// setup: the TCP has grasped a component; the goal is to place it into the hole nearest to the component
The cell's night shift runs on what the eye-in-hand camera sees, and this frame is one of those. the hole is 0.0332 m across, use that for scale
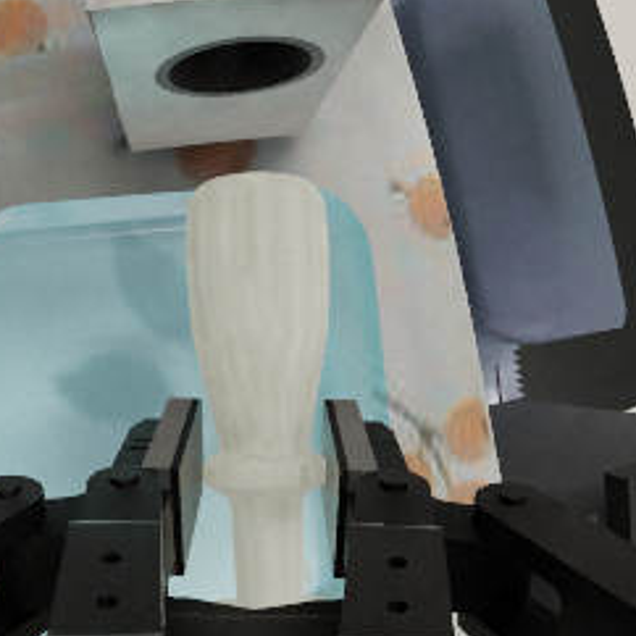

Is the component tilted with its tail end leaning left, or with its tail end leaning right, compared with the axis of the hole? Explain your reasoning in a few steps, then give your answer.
Leading end at [255, 190]
50 mm back along its center line: [263, 419]
If it were straight, that would be at [284, 415]
The difference has a component of 20.9 px left
At about 4.67 px/mm, that's 20.9 / 4.67 = 4.5 mm
Its tail end leans asin(4.5 / 50) = 5° that way, so its leading end points right
Answer: Left
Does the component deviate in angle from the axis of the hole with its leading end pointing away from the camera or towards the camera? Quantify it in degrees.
Away, 8 degrees
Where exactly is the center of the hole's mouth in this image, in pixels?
[240, 69]
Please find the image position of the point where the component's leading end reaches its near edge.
[253, 169]
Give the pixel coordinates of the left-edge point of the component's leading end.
[192, 193]
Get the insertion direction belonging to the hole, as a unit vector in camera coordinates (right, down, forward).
[-0.13, -0.99, 0.05]
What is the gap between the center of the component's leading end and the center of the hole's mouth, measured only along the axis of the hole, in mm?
28.5 mm
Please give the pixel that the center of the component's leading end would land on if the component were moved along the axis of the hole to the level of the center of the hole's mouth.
[240, 69]
